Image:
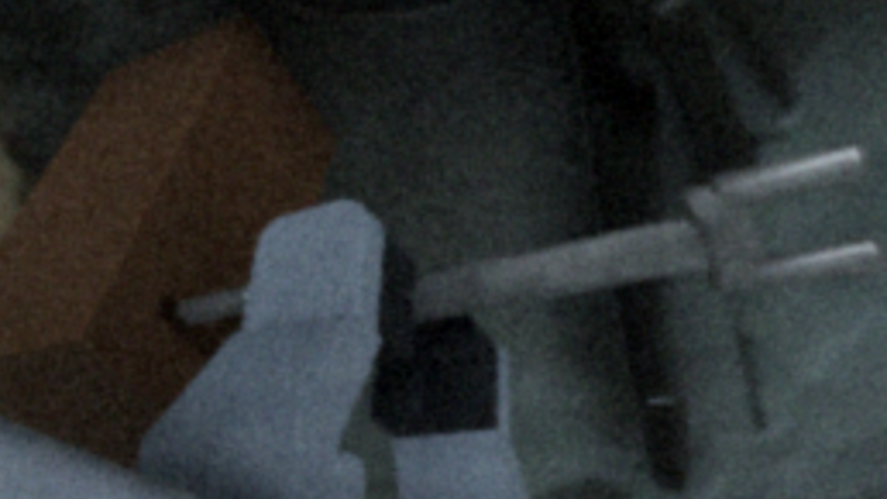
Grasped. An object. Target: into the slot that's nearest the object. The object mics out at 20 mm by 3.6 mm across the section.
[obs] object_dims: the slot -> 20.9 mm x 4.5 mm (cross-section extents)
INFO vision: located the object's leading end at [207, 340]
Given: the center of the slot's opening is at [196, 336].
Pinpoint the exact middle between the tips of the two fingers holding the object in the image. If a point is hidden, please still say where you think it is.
[397, 279]
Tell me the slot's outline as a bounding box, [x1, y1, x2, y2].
[157, 296, 232, 375]
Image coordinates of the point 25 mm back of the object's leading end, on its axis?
[324, 317]
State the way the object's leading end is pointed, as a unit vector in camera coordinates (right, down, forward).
[-0.84, 0.20, 0.50]
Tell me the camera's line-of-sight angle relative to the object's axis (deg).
50°
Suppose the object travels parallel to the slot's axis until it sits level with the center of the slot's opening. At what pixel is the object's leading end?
[204, 341]
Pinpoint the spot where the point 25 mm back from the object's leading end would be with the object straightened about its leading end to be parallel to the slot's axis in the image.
[323, 317]
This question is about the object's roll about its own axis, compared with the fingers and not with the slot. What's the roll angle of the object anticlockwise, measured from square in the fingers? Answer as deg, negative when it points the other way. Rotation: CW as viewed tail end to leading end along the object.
-14
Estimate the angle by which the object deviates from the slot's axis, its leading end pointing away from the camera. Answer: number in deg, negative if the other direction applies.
-1
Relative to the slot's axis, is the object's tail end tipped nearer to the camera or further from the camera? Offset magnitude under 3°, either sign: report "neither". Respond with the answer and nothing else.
neither
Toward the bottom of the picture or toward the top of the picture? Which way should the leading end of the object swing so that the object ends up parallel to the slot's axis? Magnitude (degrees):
0°
